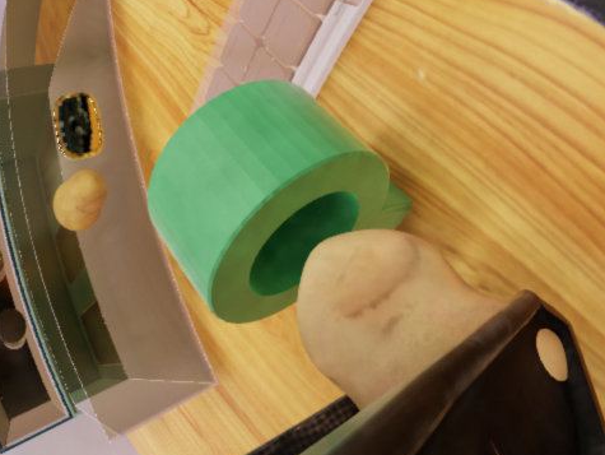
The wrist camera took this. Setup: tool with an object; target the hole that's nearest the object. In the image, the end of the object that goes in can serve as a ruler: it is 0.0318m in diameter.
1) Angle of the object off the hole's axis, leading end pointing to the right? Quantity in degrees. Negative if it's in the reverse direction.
-1.1

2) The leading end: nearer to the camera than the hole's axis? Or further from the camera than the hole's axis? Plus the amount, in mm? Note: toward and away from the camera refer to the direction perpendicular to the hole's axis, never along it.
nearer, 12.8 mm

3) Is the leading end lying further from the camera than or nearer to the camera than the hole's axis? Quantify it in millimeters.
nearer, 12.8 mm

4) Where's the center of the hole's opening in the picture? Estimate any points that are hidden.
[306, 246]

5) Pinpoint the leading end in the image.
[318, 248]

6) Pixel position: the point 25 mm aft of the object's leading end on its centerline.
[406, 338]

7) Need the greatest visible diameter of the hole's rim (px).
140 px

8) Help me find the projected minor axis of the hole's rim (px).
58 px

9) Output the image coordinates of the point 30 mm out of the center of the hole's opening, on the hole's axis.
[394, 340]

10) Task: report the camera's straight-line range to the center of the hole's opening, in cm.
10.3 cm

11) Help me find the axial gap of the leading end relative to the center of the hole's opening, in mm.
7.8 mm

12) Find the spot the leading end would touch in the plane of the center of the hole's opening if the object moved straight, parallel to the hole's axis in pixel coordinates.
[294, 222]

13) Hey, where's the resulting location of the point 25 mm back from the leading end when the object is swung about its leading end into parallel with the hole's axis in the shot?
[404, 340]
